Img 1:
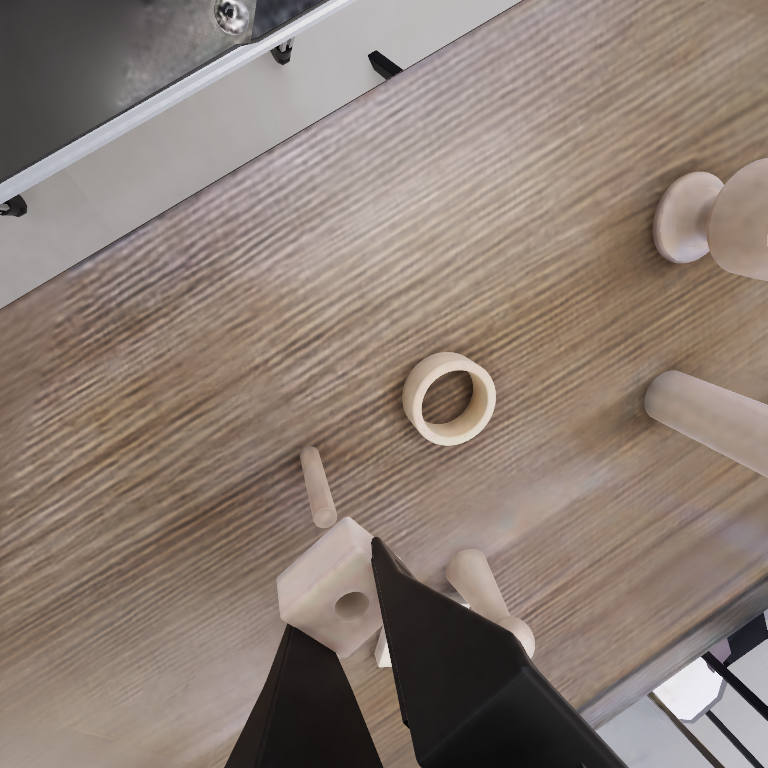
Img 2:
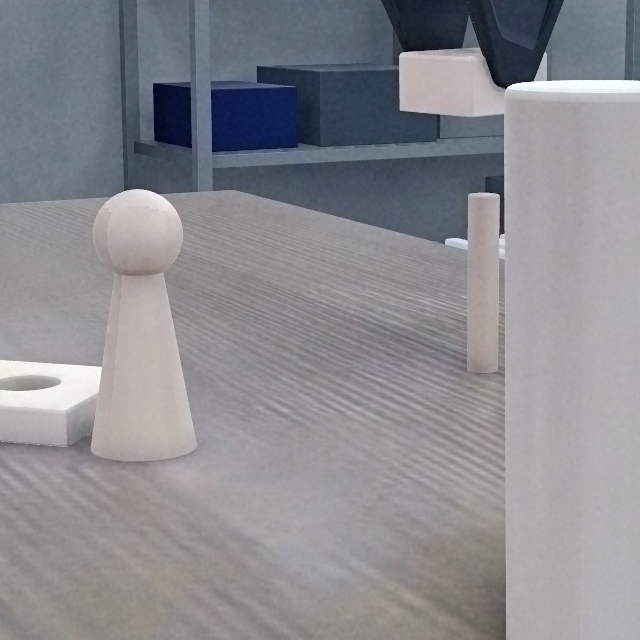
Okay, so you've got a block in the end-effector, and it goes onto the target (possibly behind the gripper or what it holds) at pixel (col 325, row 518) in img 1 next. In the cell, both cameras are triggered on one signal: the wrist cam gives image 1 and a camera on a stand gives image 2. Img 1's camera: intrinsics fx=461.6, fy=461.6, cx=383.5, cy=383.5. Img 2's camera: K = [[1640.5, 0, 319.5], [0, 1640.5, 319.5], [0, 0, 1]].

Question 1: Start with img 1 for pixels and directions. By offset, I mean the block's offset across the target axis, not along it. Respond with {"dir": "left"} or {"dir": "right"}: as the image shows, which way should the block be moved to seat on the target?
{"dir": "left"}
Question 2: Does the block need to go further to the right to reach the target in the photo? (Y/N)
N
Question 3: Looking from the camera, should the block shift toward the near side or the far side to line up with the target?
Near side
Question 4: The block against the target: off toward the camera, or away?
away
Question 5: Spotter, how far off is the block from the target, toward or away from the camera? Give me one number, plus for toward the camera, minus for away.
-3.4 mm
